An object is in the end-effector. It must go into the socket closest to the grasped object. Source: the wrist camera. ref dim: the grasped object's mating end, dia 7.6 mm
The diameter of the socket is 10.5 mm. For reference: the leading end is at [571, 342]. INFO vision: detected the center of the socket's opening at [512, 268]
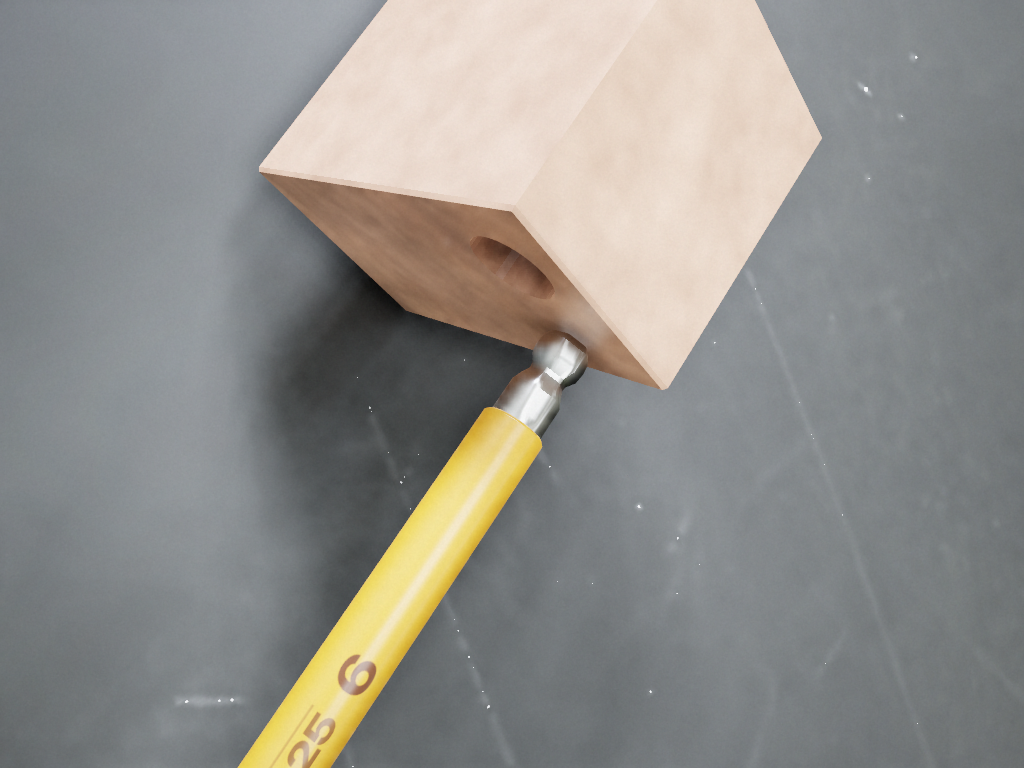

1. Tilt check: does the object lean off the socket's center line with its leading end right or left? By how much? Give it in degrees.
right, 1°
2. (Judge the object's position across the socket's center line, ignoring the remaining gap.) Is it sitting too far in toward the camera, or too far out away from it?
Too far out away from it
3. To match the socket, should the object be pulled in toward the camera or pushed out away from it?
Pulled in
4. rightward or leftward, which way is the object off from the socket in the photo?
rightward
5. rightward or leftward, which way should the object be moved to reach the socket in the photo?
leftward
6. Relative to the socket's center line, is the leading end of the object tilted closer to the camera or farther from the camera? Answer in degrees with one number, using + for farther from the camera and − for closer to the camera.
2
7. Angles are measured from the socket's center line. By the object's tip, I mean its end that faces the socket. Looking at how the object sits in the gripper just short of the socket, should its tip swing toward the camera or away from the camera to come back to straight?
Its tip should swing 2° toward the camera.
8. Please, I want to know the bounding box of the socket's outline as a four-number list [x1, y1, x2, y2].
[469, 236, 554, 299]
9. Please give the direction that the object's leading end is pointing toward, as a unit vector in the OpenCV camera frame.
[0.55, -0.80, 0.25]
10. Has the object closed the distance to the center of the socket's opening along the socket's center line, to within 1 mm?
yes
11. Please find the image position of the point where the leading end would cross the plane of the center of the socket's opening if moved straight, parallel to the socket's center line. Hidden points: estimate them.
[574, 337]
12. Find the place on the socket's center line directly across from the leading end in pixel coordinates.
[508, 273]
